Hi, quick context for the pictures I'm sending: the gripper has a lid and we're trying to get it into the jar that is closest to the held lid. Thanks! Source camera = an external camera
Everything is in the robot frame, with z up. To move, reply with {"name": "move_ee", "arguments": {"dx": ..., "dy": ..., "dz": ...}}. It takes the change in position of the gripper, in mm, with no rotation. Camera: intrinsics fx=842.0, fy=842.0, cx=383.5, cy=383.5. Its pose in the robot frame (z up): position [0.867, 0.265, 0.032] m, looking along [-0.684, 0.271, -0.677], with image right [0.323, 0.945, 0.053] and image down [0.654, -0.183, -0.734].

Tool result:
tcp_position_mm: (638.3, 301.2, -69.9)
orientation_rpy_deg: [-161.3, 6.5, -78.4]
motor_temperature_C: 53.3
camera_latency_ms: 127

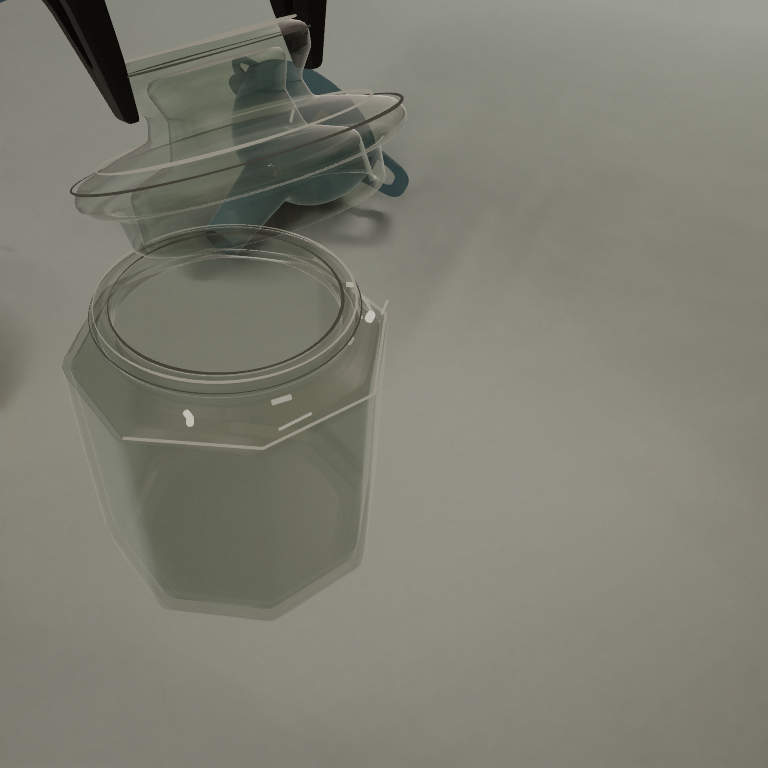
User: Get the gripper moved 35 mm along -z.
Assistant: {"name": "move_ee", "arguments": {"dx": 0.0, "dy": 0.0, "dz": -35.0}}

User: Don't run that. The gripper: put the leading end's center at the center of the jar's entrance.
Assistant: {"name": "move_ee", "arguments": {"dx": -28.4, "dy": -8.3, "dz": -49.6}}
